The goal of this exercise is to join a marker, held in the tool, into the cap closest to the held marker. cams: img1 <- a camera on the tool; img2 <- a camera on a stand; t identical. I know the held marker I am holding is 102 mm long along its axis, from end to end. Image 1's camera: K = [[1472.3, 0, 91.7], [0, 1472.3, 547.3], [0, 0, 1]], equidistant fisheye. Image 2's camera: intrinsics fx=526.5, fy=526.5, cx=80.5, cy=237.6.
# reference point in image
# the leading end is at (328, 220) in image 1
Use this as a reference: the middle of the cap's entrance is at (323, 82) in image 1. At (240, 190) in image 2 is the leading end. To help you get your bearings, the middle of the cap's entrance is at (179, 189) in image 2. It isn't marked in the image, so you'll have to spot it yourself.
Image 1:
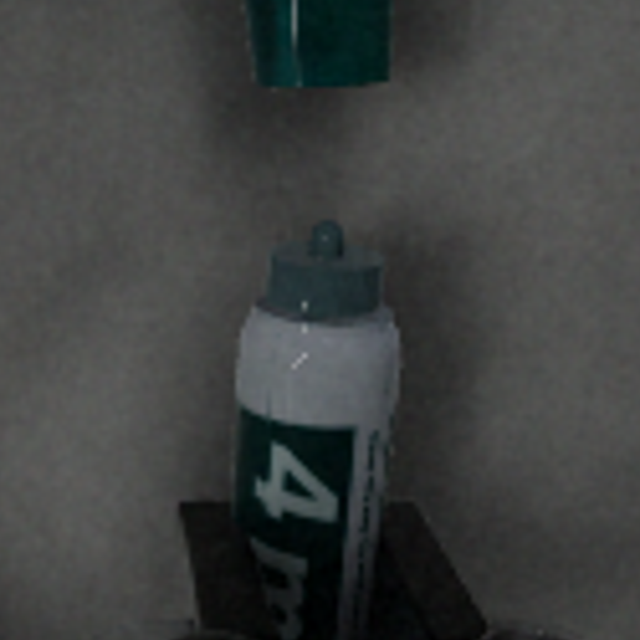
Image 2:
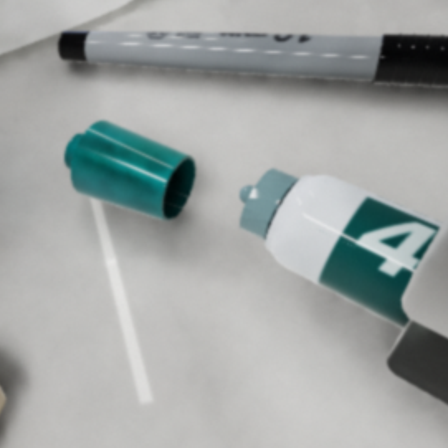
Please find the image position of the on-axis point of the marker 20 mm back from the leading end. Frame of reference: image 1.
(315, 400)

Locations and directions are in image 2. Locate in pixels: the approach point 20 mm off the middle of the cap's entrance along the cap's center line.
(270, 222)

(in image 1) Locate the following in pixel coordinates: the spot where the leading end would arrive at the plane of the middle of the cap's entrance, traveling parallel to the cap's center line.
(322, 87)

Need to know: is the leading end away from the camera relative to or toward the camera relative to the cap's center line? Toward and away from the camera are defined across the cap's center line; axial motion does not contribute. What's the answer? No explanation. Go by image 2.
Toward

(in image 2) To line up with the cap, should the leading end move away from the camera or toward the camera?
Away

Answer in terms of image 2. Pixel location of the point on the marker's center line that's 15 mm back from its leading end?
(317, 227)

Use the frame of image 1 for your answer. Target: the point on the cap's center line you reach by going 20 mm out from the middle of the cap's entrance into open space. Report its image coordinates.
(331, 263)

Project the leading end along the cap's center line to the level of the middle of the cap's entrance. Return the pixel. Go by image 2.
(175, 168)

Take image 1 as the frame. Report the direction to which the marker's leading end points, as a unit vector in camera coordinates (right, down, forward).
[0.02, -0.91, -0.42]

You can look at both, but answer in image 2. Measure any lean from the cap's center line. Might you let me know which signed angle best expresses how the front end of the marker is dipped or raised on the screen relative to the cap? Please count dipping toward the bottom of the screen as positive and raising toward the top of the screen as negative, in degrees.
-6.1°

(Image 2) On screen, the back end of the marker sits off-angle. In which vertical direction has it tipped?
Down

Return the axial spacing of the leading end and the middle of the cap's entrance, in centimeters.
1.4

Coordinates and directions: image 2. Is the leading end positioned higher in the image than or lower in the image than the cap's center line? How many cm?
0.4 cm higher
